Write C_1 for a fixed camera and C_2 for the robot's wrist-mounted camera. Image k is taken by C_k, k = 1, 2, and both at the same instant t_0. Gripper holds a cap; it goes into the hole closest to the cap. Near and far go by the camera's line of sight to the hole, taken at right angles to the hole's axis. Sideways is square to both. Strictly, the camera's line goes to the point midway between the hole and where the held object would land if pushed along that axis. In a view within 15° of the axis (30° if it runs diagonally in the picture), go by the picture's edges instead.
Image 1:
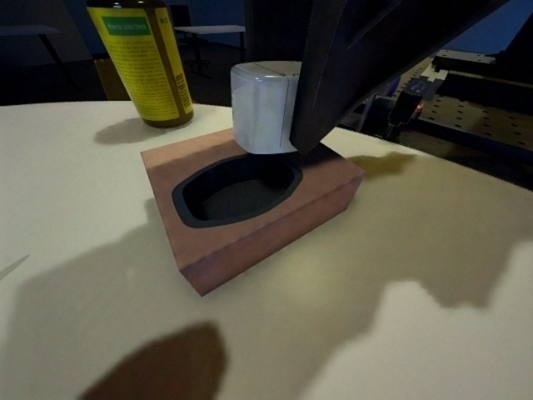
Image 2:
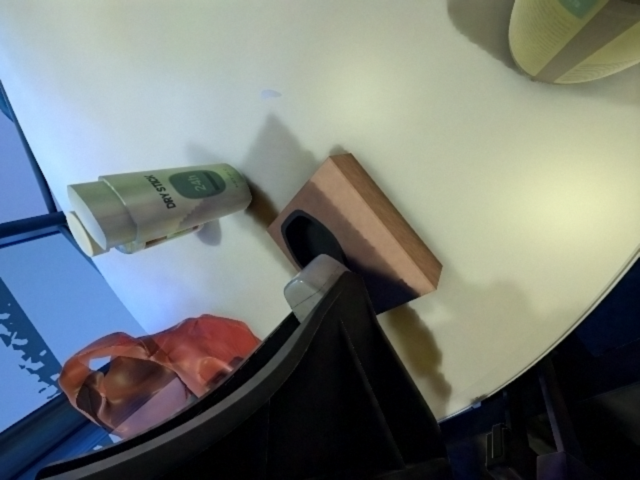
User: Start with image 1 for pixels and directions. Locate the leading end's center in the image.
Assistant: (281, 135)
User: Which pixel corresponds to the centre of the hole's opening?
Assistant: (241, 182)
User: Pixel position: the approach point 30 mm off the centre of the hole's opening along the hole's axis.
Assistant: (234, 114)
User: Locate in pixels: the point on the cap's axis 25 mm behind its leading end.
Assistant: (289, 73)
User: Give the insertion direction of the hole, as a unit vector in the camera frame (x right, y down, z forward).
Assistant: [-0.02, 0.67, 0.74]
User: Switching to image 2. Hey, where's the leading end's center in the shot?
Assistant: (338, 287)
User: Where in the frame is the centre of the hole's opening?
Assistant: (314, 251)
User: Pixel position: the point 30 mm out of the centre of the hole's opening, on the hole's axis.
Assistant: (285, 271)
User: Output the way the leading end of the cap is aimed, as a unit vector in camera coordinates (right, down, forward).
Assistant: [0.46, -0.39, 0.79]
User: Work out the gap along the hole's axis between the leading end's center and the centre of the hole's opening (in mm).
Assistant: 12 mm
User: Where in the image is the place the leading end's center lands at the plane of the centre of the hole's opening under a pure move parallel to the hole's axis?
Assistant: (347, 278)
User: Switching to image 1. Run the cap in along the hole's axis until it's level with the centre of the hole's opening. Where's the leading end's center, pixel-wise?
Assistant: (279, 155)
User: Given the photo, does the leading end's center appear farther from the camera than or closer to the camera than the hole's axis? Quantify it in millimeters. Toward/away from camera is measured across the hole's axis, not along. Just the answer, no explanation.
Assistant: Farther, 21 mm
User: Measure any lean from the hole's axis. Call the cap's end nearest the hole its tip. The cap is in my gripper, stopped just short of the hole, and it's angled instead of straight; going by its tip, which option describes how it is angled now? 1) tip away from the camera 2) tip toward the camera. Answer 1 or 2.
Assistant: 2
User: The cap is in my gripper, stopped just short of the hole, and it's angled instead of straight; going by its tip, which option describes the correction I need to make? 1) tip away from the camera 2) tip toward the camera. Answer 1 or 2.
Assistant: 1
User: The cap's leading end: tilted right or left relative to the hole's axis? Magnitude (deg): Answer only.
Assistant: Left, 3°
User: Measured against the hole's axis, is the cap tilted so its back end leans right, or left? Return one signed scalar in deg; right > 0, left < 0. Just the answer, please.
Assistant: 3
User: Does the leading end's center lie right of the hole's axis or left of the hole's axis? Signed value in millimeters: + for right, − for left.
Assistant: 18
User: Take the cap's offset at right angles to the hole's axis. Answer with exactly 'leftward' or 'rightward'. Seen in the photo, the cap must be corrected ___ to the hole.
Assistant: leftward
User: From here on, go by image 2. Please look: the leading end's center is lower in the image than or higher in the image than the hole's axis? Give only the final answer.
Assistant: Lower
